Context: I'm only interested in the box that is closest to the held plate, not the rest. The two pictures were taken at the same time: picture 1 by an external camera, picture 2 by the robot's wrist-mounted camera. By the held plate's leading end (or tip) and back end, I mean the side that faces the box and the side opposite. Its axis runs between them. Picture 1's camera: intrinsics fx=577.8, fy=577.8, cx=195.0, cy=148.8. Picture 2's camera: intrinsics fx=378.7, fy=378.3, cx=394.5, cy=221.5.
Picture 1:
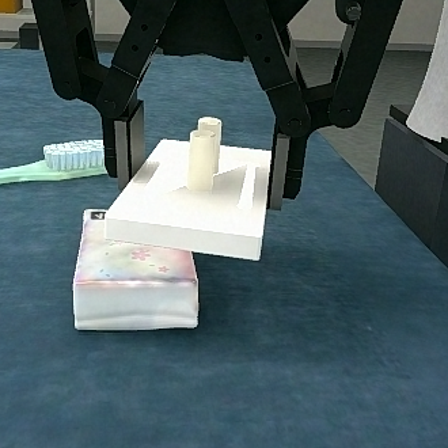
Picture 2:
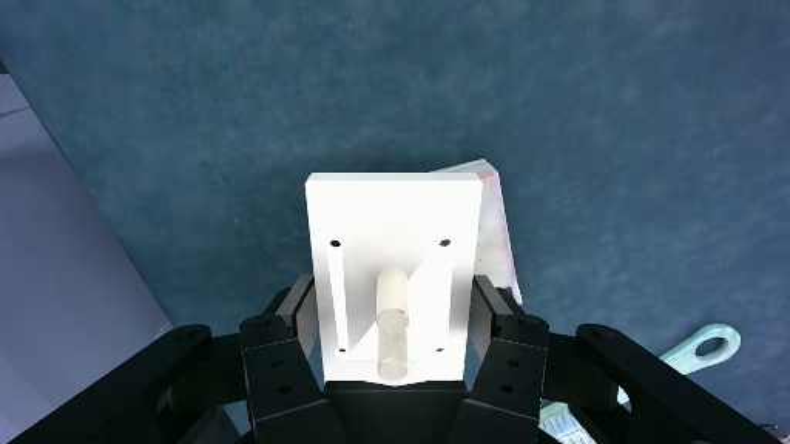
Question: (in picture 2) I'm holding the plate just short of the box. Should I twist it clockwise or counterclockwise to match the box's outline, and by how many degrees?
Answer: Counterclockwise, 15.6 degrees.
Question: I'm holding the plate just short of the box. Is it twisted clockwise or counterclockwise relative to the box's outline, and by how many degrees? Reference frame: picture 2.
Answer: Clockwise, 15.6 degrees.
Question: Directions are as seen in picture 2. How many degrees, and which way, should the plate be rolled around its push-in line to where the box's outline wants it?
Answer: 15.6° counterclockwise.
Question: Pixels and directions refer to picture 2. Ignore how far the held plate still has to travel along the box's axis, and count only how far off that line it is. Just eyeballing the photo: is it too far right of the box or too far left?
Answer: It's too far left.
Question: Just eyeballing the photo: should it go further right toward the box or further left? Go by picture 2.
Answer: It should go further right.
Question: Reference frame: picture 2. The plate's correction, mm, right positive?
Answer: 29.8 mm
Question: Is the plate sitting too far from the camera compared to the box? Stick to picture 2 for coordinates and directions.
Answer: No
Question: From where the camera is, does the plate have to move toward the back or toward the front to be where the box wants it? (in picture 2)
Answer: back
